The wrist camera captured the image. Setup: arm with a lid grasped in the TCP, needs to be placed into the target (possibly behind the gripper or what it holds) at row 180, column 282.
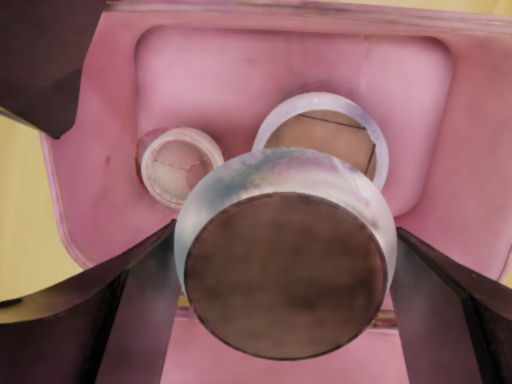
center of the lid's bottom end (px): [283, 253]
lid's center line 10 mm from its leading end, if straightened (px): [283, 270]
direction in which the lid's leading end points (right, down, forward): [0.05, -0.39, 0.92]
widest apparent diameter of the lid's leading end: 223 px
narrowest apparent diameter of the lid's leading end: 191 px
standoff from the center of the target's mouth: 23.2 mm
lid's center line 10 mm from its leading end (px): [283, 270]
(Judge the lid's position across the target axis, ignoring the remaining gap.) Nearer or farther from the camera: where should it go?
nearer
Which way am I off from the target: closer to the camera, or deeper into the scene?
Deeper into the scene.
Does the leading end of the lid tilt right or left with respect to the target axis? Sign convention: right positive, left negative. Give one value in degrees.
-1.0
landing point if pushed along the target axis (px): [283, 222]
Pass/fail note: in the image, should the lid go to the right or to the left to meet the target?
To the left
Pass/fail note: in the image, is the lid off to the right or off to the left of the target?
Off to the right
